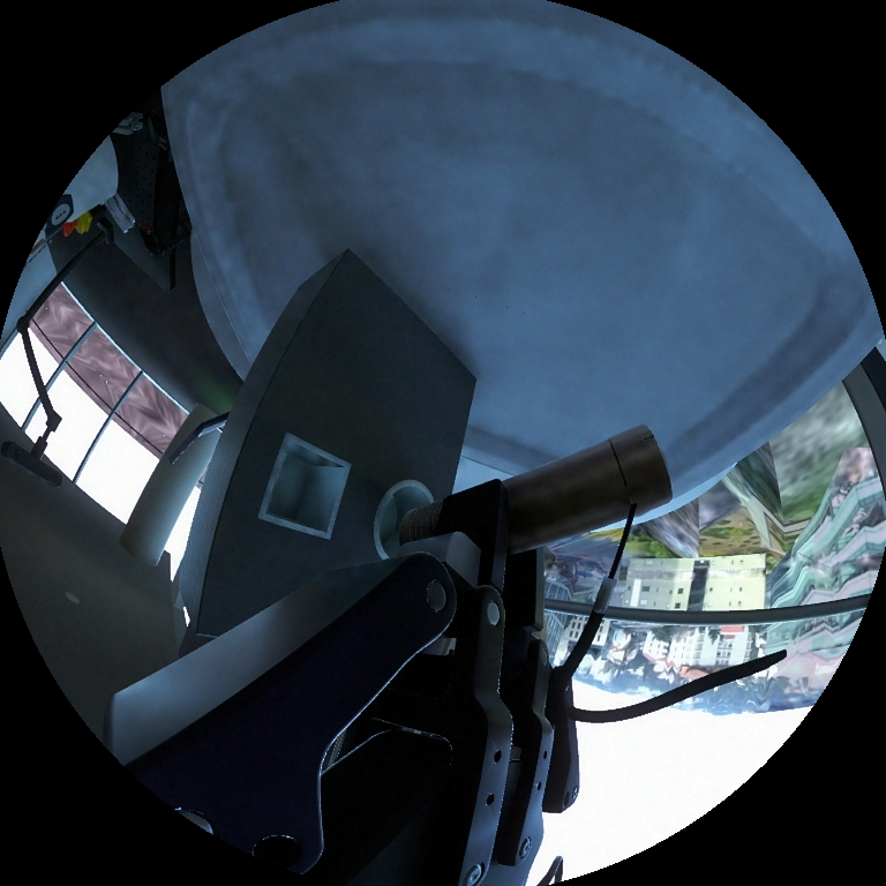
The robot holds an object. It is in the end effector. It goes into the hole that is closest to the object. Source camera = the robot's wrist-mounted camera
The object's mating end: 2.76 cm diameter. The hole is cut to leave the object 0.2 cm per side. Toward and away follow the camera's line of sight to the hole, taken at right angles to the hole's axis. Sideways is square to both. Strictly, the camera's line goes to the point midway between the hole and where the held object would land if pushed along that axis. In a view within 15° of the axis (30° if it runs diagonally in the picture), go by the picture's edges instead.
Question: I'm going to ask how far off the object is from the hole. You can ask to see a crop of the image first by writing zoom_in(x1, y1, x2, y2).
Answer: zoom_in(330, 390, 670, 730)
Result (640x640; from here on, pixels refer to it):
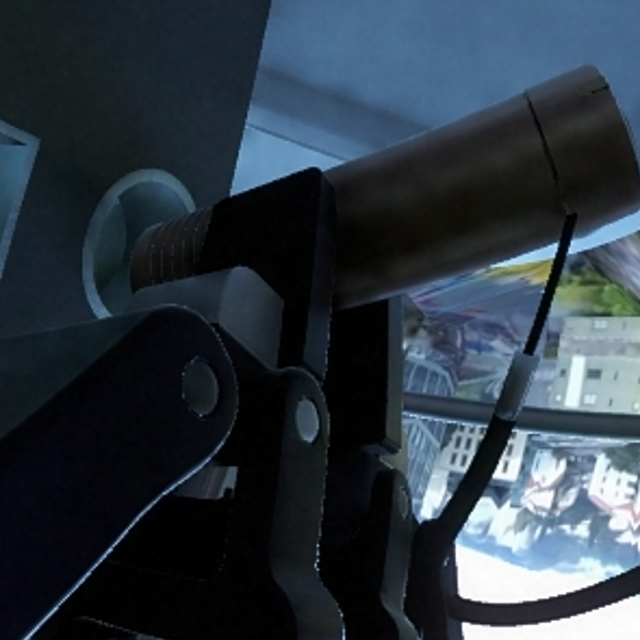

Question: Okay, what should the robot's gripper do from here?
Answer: Tilt the object's back end 22° down in the image, pivoting on its leading end. Move the object 6 mm up in the image and 4 mm toward the camera. Then push it straight in.
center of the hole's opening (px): [147, 253]
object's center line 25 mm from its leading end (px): [273, 259]
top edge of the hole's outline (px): [163, 183]
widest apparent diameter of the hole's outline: 145 px
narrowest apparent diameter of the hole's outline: 99 px
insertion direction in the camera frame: [-0.80, 0.03, 0.60]
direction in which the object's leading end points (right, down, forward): [-0.81, 0.38, 0.46]
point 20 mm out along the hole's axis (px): [223, 267]
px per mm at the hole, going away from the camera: 3.1
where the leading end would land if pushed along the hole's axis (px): [154, 282]
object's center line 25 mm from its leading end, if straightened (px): [273, 308]
